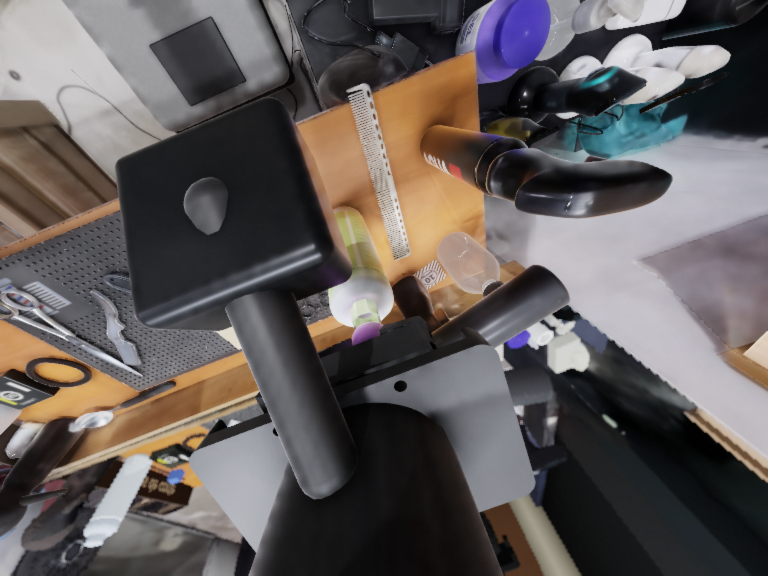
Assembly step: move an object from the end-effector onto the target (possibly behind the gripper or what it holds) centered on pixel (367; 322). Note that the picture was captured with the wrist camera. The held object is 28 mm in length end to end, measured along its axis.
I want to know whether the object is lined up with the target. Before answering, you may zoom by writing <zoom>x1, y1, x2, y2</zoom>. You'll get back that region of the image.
<zoom>320, 280, 420, 380</zoom>
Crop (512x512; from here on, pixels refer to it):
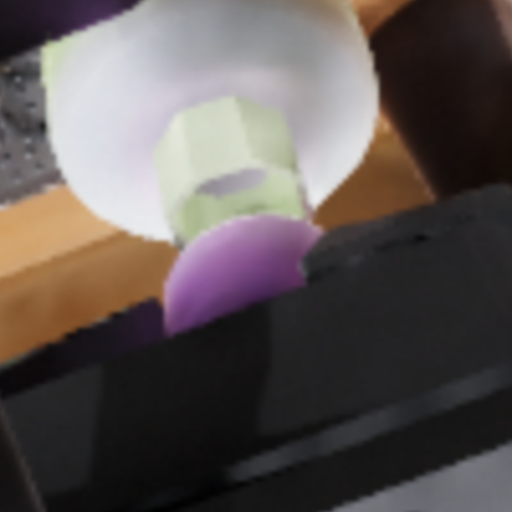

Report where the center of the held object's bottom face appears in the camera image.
[257, 286]

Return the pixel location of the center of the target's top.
[240, 217]

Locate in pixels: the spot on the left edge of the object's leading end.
[165, 307]

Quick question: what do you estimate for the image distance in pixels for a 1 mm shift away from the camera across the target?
4.9

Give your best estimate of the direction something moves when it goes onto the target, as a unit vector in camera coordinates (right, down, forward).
[-0.21, -0.58, 0.79]

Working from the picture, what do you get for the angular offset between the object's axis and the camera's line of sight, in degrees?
41

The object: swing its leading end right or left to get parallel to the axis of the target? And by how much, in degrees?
1° left

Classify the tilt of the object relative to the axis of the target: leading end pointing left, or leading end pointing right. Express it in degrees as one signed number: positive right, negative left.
1

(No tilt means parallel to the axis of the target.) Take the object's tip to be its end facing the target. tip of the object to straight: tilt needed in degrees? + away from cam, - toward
-7°

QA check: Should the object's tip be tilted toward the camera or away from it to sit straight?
The tip should be tilted 7° toward the camera.

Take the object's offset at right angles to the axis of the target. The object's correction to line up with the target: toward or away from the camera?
Toward

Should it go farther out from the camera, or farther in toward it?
Farther in toward the camera, 8.8 mm.
